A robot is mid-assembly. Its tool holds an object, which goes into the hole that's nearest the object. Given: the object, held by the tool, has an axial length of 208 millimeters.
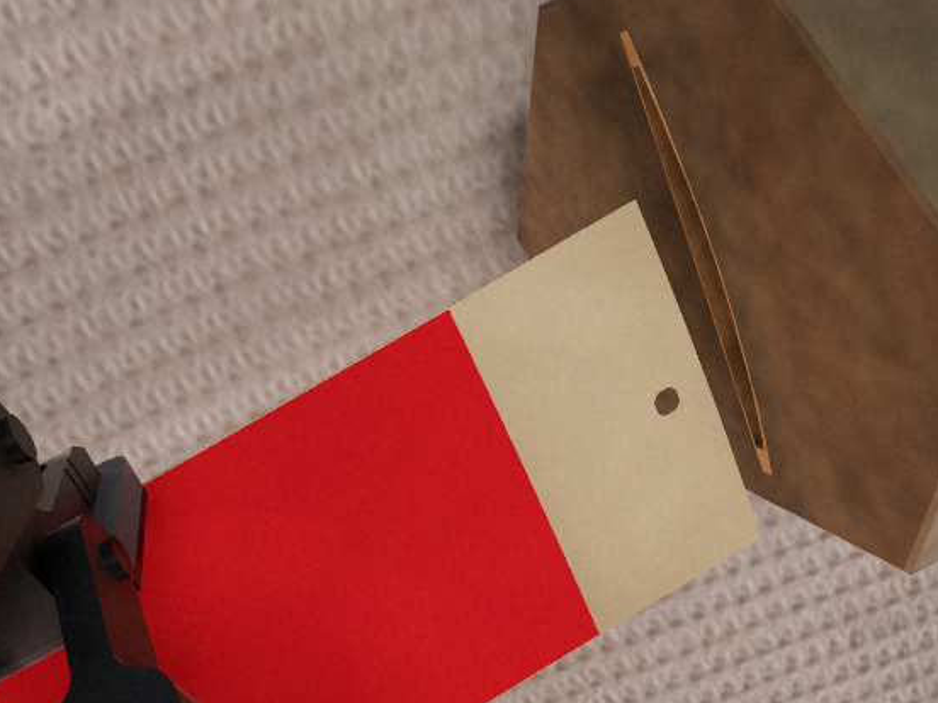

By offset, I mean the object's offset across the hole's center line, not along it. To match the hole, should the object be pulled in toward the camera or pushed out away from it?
Pulled in
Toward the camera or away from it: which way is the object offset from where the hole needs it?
Away
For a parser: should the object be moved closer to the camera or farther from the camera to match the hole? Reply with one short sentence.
It should be moved closer to the camera.
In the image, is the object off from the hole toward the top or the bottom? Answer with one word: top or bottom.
bottom
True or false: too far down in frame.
True
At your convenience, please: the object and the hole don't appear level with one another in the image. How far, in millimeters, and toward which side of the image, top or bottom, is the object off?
Toward the bottom, 16.2 mm
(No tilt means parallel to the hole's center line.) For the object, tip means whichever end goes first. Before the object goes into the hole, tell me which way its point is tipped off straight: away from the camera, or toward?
Away
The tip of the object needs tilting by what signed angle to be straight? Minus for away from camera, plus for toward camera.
+3°
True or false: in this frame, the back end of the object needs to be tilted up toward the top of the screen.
True
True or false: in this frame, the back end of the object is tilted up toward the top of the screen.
False
